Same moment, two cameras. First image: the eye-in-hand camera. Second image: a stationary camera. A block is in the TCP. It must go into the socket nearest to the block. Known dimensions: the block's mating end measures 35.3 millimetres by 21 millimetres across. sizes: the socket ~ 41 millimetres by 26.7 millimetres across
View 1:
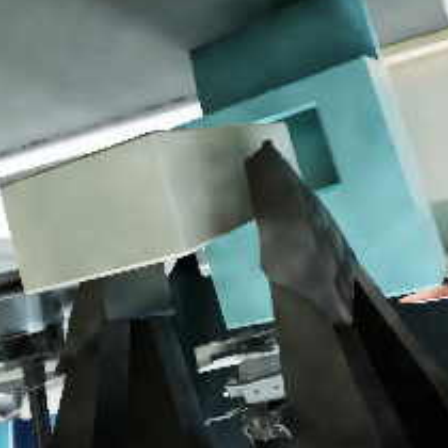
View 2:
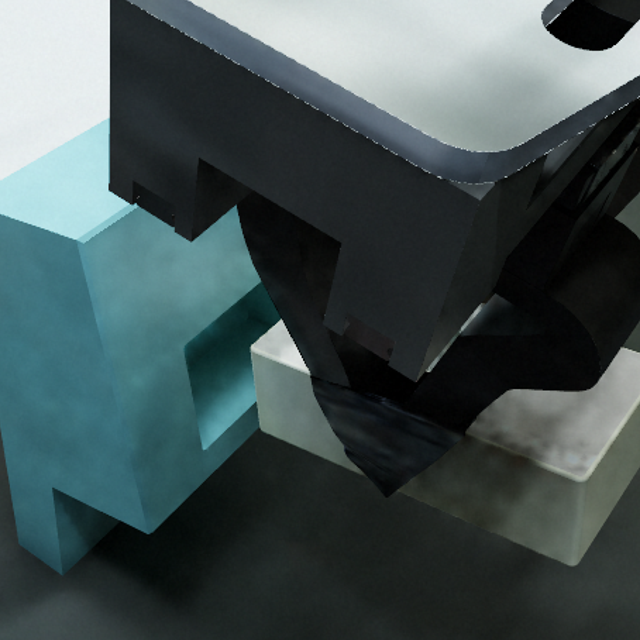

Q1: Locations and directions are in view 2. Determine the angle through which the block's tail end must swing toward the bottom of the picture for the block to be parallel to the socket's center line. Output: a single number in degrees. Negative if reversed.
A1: -1
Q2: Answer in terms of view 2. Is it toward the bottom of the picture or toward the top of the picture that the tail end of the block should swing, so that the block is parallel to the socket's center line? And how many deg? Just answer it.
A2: Up, 1°
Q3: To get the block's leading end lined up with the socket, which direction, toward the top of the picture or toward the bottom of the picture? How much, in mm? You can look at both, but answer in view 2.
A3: Down, 3 mm
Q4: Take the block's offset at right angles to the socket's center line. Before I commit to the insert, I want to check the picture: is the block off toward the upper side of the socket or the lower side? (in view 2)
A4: It's off toward the upper side in the picture.
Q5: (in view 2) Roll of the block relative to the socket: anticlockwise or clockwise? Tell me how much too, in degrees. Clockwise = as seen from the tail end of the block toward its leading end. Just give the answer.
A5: Clockwise, 1°
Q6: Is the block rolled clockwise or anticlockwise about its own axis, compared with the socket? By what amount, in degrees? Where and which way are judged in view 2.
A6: Clockwise, 1°
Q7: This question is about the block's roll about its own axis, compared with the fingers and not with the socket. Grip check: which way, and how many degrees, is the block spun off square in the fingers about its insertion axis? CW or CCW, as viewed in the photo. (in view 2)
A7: CW 6°
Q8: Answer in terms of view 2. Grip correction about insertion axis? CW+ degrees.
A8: -6°
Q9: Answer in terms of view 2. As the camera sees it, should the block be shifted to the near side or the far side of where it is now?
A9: the near side
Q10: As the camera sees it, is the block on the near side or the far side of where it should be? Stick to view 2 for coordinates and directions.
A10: the far side
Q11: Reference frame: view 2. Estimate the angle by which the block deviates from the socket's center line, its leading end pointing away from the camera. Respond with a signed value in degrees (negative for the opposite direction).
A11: 0
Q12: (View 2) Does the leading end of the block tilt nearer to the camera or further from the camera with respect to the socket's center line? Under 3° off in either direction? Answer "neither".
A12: neither
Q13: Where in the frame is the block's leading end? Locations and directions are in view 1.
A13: [243, 172]
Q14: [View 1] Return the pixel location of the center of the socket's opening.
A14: [266, 163]
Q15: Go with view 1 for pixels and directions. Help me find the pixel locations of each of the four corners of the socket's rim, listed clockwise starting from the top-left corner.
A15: [198, 142], [314, 100], [343, 187], [222, 222]
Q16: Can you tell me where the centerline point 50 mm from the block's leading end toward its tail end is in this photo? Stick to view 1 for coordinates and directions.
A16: [147, 200]
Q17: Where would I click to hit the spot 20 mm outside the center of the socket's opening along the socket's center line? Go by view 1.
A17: [239, 172]
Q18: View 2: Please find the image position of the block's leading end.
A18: [303, 342]
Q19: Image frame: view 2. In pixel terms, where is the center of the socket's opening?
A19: [257, 344]
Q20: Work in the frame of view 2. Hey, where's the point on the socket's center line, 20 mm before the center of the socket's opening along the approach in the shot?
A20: [338, 373]
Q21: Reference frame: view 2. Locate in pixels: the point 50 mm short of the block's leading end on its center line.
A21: [523, 425]
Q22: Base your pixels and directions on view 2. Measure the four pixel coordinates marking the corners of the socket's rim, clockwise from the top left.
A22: [183, 346], [308, 241], [318, 341], [203, 451]
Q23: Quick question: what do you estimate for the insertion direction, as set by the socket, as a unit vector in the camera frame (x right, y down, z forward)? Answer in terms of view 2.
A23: [-0.85, -0.27, 0.46]
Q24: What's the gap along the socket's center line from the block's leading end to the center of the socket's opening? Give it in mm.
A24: 9 mm
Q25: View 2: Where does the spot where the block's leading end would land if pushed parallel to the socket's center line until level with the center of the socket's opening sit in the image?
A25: [270, 330]
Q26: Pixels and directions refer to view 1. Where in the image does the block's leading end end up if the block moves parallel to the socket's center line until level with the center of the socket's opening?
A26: [254, 169]
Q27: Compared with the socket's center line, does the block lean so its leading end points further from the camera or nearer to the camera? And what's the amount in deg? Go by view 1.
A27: Further, 1°
